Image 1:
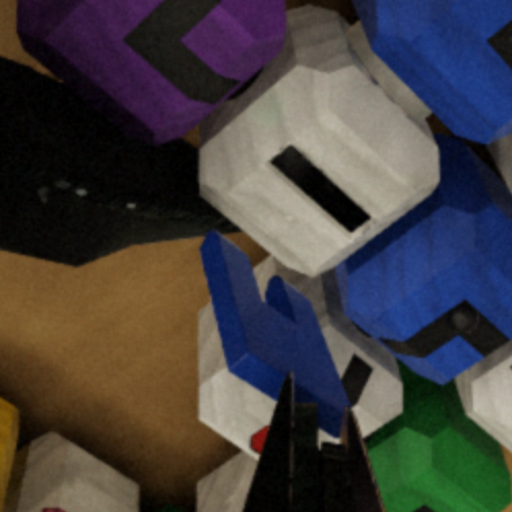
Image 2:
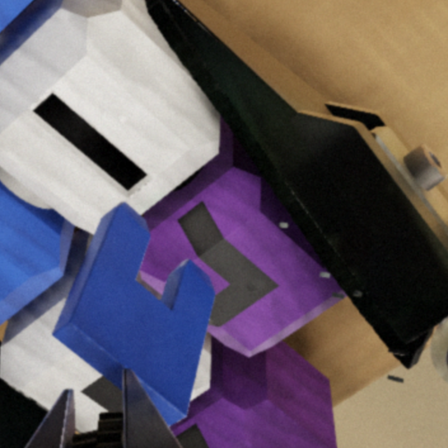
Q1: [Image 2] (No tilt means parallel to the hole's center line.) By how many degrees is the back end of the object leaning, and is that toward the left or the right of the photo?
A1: 8°, toward the left.

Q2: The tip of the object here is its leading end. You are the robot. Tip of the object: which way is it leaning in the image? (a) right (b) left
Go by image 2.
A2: a

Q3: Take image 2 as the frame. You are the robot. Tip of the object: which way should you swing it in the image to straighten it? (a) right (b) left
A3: b

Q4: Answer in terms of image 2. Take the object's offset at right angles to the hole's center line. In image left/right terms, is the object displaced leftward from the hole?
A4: No

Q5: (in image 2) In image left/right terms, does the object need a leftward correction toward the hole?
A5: Yes

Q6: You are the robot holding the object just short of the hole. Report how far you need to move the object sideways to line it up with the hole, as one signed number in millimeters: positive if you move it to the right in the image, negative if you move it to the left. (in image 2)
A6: -10.8 mm

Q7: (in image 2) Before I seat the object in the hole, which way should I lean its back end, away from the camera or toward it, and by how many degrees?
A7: Toward the camera, by 3 degrees.

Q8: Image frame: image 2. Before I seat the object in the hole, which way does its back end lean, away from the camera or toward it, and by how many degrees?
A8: Away from the camera, by 3 degrees.

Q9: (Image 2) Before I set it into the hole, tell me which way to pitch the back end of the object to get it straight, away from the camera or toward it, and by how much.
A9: Toward the camera by 3°
